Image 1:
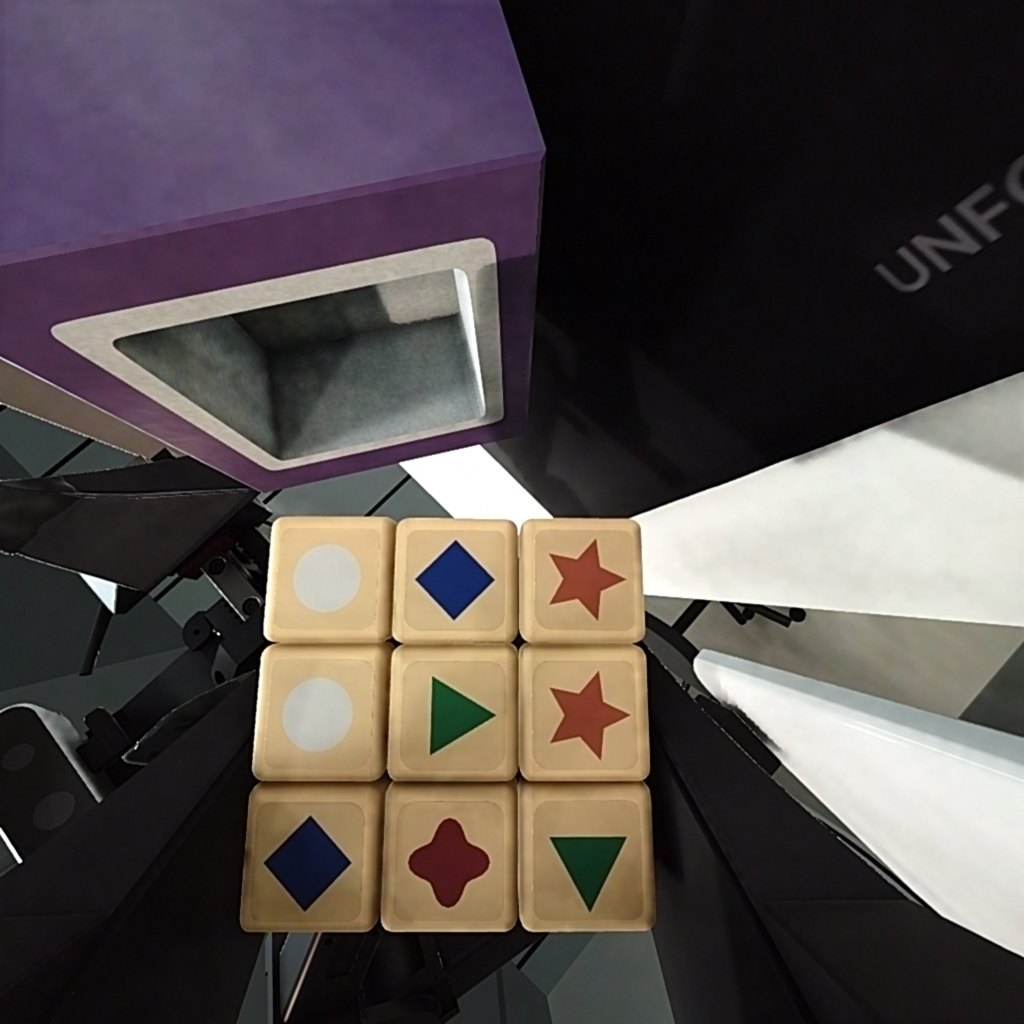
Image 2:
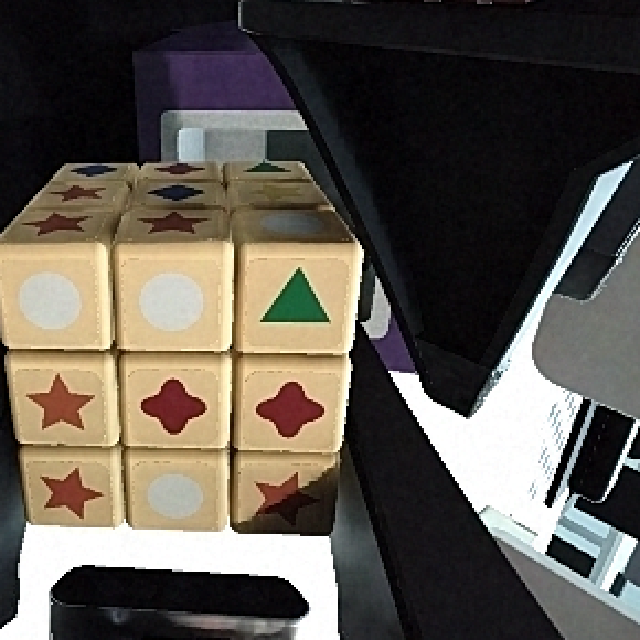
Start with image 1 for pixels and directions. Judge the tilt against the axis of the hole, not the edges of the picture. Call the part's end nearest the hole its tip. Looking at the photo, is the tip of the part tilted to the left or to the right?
To the right.

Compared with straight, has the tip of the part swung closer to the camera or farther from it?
closer

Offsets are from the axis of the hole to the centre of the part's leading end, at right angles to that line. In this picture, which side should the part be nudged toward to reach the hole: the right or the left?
It should be nudged toward the left.
